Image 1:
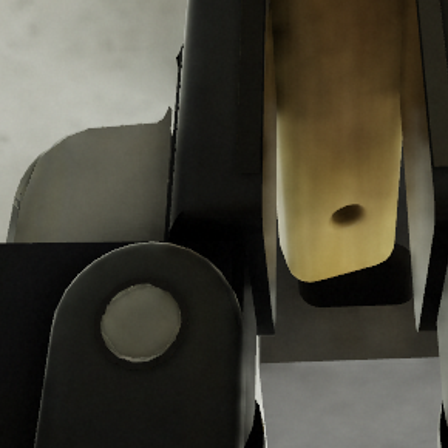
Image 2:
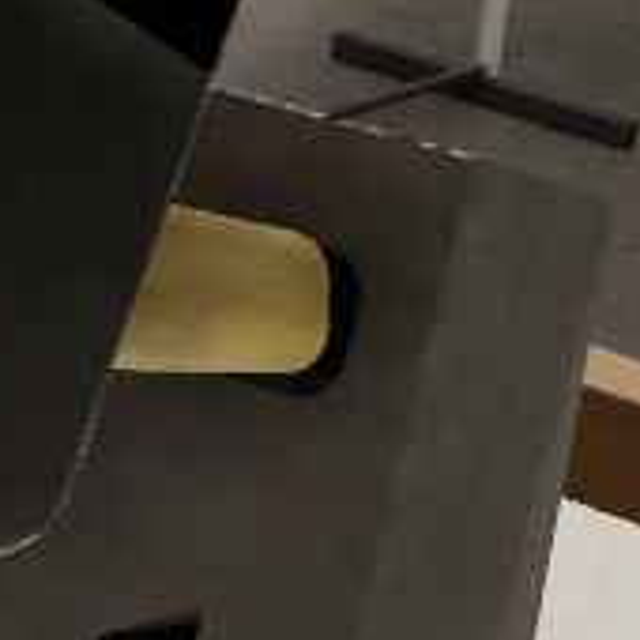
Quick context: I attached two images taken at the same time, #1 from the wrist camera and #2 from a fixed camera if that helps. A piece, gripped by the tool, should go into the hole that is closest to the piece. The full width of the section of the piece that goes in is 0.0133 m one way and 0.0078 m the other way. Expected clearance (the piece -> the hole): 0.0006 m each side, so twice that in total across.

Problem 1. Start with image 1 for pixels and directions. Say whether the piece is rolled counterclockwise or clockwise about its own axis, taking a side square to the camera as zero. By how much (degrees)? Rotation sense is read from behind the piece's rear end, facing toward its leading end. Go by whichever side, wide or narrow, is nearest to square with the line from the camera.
Counterclockwise, 18°
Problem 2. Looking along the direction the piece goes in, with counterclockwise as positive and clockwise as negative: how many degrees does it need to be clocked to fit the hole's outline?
-15°
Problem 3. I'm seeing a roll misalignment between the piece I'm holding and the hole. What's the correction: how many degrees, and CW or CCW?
15° CW
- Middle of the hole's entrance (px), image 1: [356, 274]
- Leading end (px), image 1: [336, 254]
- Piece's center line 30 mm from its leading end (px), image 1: [336, 84]
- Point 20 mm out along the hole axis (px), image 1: [359, 172]
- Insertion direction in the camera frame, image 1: [0.04, 0.71, 0.70]
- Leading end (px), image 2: [242, 305]
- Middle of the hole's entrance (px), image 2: [243, 302]
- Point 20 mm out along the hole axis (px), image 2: [55, 276]
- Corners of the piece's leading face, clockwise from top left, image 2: [148, 241], [340, 239], [338, 371], [147, 369]
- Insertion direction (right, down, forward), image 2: [0.33, -0.08, 0.94]
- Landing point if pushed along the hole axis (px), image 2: [280, 310]
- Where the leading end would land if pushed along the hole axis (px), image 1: [336, 276]
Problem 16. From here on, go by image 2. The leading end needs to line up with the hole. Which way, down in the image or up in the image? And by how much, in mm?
Up, 0.2 mm
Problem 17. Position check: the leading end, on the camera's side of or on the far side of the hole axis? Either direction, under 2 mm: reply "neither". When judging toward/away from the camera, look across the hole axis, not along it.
Camera's side
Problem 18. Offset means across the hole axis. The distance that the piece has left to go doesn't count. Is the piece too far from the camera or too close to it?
Too close to the camera, by 2.5 mm.
